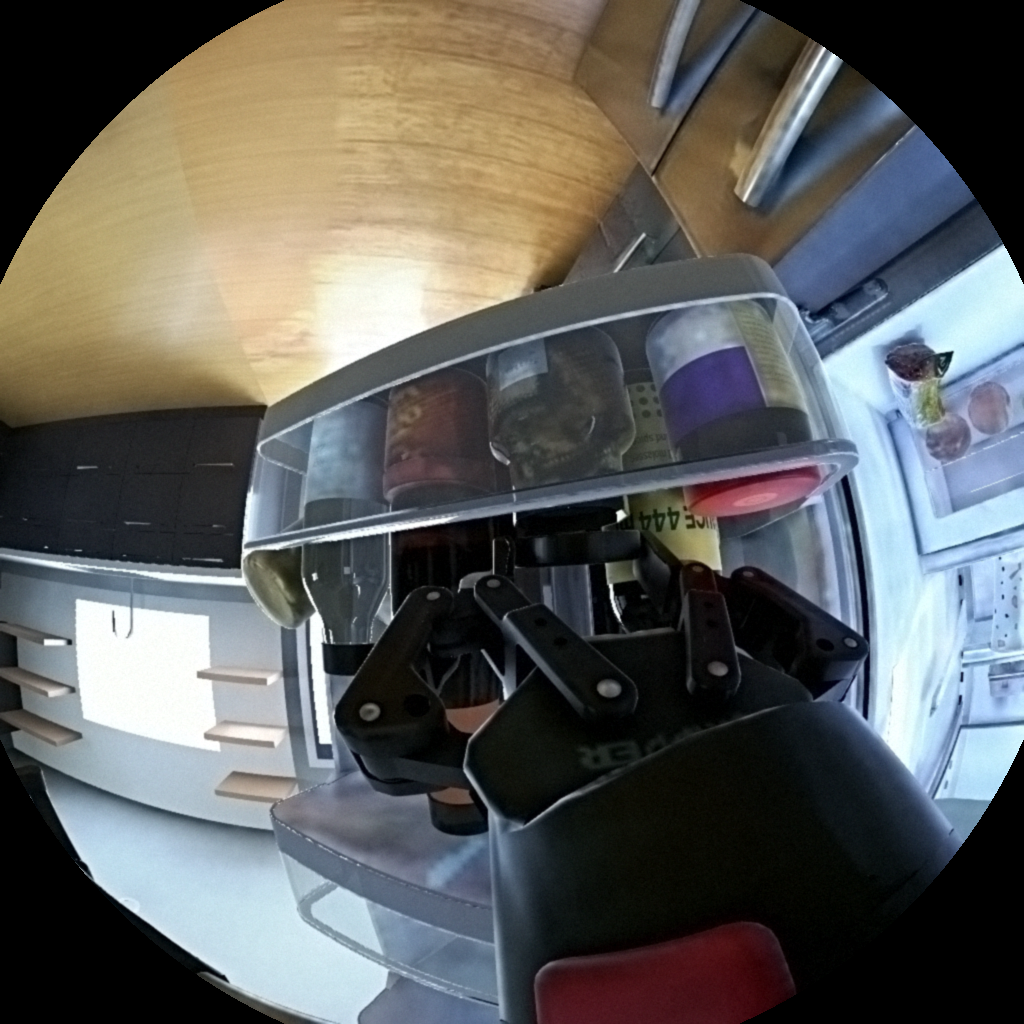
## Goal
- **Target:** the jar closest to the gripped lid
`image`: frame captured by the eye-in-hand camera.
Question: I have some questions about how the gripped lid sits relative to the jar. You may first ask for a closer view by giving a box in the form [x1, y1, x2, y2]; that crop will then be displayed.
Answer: [490, 440, 720, 670]
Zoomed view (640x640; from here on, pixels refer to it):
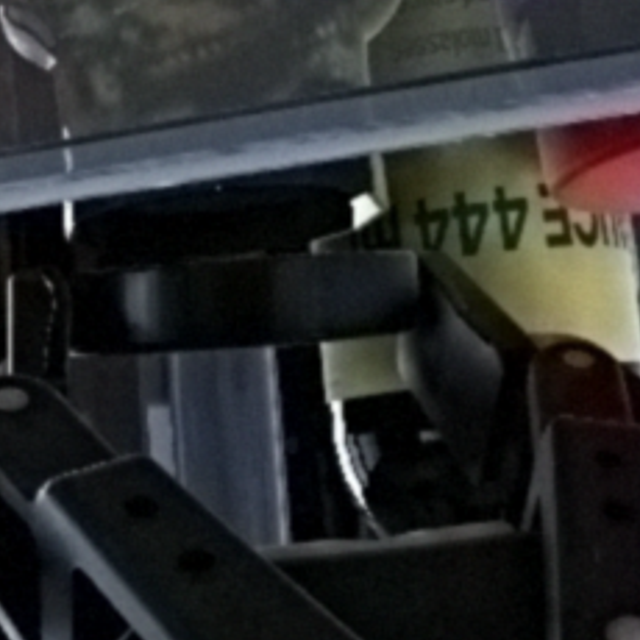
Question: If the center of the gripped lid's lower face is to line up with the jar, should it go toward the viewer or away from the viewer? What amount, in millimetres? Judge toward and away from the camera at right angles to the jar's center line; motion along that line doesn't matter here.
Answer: away, 2.3 mm
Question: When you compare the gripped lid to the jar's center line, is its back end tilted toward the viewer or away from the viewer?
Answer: away
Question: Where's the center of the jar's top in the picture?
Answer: [227, 228]
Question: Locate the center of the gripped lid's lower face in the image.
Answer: [229, 267]
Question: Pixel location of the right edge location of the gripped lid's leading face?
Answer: [413, 253]
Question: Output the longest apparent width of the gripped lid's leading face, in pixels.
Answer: 372 px
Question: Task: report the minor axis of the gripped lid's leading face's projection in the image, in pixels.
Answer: 16 px
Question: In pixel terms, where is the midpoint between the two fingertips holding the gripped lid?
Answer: [227, 310]
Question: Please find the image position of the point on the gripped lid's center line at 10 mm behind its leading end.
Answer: [234, 330]
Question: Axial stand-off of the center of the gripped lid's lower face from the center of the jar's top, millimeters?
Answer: 6.8 mm
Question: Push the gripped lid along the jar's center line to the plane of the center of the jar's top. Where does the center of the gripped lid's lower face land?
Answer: [226, 225]
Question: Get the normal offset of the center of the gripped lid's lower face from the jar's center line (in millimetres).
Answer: 2.3 mm
